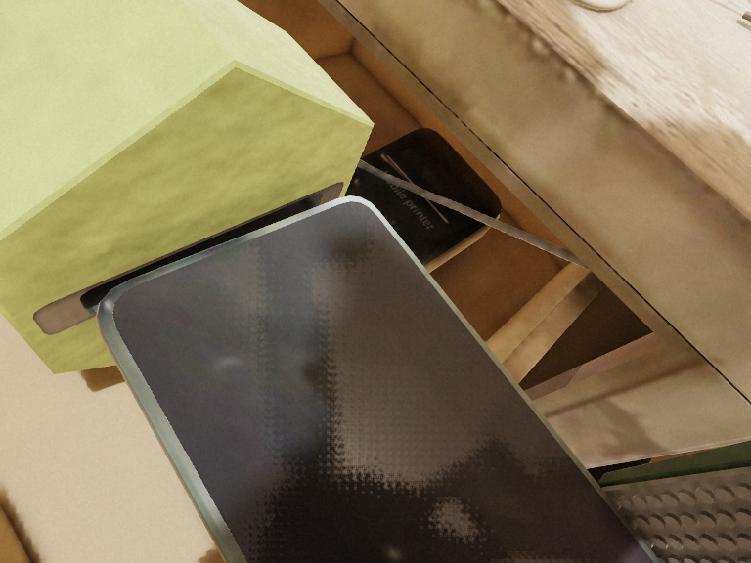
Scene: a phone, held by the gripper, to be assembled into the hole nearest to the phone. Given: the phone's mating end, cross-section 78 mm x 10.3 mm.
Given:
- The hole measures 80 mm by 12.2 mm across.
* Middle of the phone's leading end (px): (247, 240)
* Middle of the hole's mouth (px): (222, 245)
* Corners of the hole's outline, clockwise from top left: (77, 295), (324, 190), (316, 212), (88, 316)
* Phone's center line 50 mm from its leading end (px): (356, 397)
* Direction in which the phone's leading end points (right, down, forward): [-0.59, -0.77, 0.23]
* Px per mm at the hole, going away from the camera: 1.5
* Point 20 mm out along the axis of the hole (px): (259, 292)
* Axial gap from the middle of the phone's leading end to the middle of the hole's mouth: 13 mm
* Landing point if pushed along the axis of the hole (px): (219, 206)
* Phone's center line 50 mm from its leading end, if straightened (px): (366, 389)

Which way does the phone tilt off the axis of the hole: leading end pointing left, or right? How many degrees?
Right, 4°

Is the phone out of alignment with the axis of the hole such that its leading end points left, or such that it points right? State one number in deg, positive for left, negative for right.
-4

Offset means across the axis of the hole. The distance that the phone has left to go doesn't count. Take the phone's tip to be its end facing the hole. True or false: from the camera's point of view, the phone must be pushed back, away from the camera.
True

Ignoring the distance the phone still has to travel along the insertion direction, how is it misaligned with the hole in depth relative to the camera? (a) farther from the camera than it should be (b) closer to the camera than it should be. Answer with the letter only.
b

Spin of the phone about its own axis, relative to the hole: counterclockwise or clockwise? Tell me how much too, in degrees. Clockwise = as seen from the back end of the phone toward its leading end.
Counterclockwise, 1°

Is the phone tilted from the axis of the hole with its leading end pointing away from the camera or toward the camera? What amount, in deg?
Away, 1°
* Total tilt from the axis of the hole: 4°
